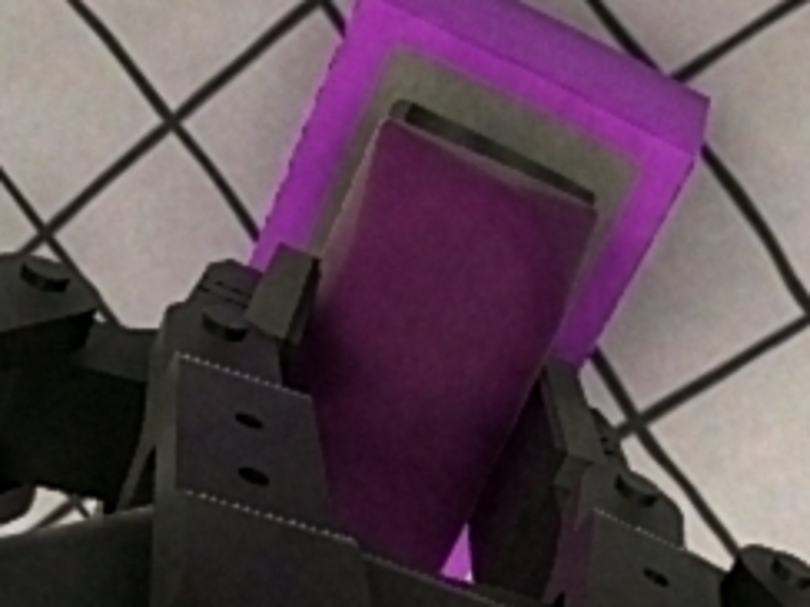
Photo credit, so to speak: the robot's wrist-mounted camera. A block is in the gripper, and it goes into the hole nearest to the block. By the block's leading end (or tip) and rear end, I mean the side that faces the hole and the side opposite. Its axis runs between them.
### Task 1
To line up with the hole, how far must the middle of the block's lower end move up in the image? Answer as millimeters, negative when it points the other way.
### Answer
-0.8

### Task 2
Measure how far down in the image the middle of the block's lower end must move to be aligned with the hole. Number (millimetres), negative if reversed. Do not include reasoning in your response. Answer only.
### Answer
0.8

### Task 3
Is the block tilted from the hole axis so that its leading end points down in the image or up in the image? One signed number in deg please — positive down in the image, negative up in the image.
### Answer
9

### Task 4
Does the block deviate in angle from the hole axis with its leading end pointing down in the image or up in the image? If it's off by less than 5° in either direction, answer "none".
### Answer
Down

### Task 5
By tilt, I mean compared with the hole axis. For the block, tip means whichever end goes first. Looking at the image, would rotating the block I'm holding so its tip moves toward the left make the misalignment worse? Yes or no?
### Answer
Yes

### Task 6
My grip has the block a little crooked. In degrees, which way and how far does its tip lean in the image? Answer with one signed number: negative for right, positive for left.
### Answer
16°

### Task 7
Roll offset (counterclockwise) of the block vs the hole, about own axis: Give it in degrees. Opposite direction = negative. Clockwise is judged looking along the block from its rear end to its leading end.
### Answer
1
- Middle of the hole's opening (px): (412, 328)
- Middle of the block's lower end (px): (395, 353)
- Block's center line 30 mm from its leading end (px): (400, 414)
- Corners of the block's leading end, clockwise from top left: (382, 111), (583, 199), (409, 575), (217, 500)
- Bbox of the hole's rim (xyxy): [248, 92, 603, 534]
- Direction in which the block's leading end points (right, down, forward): [-0.09, -0.25, 0.96]
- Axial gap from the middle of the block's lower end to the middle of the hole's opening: 11.9 mm
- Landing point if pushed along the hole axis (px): (415, 323)
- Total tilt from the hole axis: 19°
